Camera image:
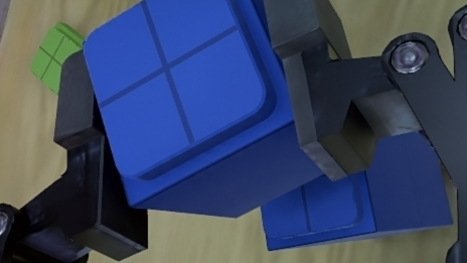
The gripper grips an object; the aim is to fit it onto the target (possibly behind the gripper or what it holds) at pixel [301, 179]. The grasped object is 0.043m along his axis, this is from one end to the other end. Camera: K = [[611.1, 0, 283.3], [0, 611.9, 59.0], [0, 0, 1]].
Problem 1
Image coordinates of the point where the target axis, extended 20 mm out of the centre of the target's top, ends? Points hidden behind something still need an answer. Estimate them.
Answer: [260, 176]
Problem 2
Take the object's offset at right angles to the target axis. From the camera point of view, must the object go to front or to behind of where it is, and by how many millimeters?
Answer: To behind, 4 mm
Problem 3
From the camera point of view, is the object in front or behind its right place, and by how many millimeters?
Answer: In front, 4 mm
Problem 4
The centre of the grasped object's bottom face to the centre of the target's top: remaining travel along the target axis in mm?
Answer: 27 mm
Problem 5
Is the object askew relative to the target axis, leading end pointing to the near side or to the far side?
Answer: Far side
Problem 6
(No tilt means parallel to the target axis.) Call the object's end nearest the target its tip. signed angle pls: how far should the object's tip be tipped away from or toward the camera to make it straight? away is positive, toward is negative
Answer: -7°
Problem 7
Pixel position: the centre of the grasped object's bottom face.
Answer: [270, 119]
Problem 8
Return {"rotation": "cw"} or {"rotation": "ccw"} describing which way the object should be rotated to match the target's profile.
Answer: {"rotation": "cw"}
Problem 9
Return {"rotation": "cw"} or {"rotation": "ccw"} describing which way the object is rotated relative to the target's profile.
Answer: {"rotation": "ccw"}
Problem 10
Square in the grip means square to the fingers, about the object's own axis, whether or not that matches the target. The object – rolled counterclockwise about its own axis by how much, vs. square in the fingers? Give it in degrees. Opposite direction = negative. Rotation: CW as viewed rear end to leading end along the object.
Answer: 6
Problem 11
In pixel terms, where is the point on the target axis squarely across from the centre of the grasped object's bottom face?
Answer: [244, 175]
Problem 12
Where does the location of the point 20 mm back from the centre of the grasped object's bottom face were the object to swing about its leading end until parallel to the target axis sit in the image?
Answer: [218, 107]
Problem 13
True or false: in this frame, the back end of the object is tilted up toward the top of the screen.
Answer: True
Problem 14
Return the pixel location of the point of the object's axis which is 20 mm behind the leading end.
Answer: [231, 100]
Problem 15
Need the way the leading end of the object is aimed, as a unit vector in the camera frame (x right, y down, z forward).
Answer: [0.35, 0.27, 0.89]
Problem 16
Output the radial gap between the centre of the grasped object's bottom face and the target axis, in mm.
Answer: 13
